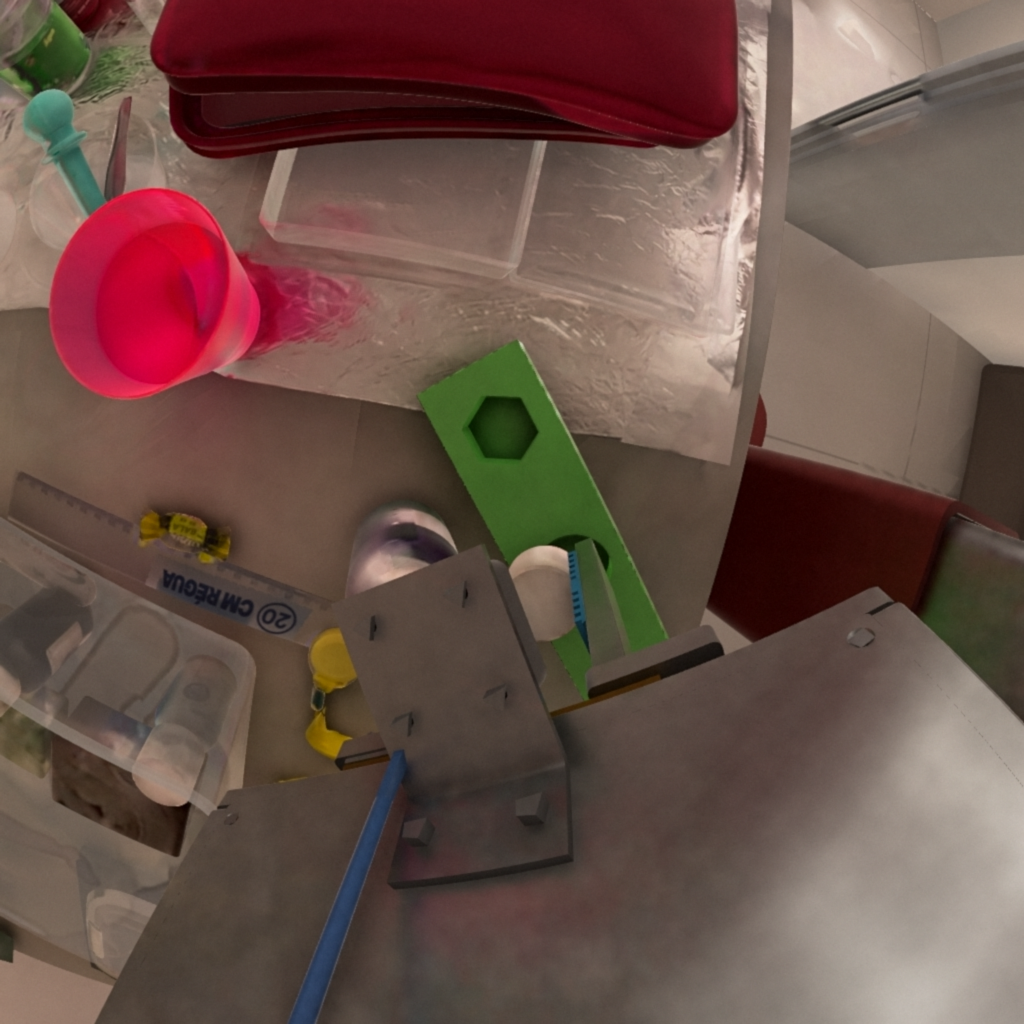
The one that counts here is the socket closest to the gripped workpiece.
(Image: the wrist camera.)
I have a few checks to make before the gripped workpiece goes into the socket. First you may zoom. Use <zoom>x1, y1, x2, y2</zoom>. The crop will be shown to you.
<zoom>410, 460, 630, 680</zoom>
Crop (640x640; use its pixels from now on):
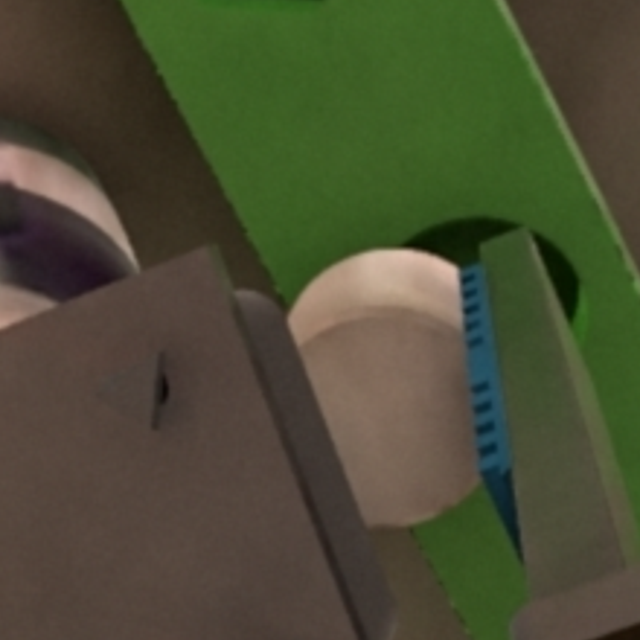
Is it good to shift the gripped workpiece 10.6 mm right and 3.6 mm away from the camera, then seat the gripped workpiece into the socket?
Yes. It's already straight, so go ahead.
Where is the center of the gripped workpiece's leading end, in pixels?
(391, 353)
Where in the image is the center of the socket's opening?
(475, 321)
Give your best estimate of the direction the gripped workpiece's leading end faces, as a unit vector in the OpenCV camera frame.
[0.12, -0.20, 0.97]
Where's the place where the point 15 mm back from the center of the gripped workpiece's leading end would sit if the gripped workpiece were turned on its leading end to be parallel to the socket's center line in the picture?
(385, 399)
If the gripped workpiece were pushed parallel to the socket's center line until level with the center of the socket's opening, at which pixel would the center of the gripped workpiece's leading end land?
(399, 293)
